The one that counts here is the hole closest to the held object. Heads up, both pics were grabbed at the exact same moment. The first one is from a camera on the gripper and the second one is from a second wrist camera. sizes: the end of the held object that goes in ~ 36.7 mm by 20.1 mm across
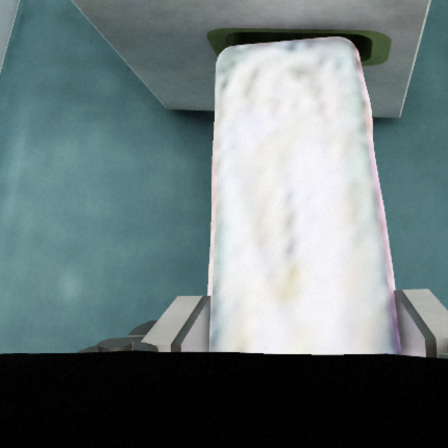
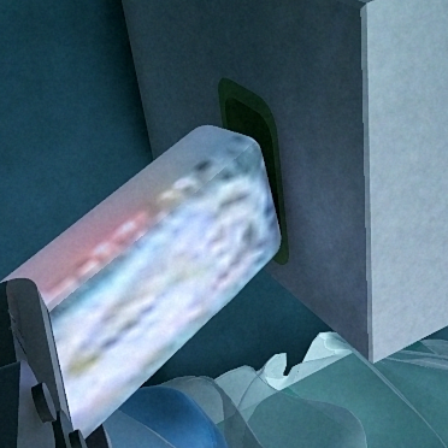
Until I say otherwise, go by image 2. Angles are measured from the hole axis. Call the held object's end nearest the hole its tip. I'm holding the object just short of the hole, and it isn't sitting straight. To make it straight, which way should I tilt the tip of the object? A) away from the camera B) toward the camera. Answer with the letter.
B

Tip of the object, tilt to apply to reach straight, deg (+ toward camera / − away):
9.7°

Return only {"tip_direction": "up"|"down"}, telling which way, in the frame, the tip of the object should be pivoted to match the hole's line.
{"tip_direction": "down"}

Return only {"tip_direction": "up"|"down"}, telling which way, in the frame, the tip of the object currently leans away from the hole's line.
{"tip_direction": "up"}

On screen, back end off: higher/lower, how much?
Lower, 15.4°

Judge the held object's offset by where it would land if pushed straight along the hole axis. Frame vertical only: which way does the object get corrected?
Toward the top

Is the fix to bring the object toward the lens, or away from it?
Away from the lens, 6 mm.

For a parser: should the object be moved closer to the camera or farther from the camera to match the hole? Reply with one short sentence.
It should be moved farther from the camera.

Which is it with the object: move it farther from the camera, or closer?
Move it farther from the camera, 6 mm.
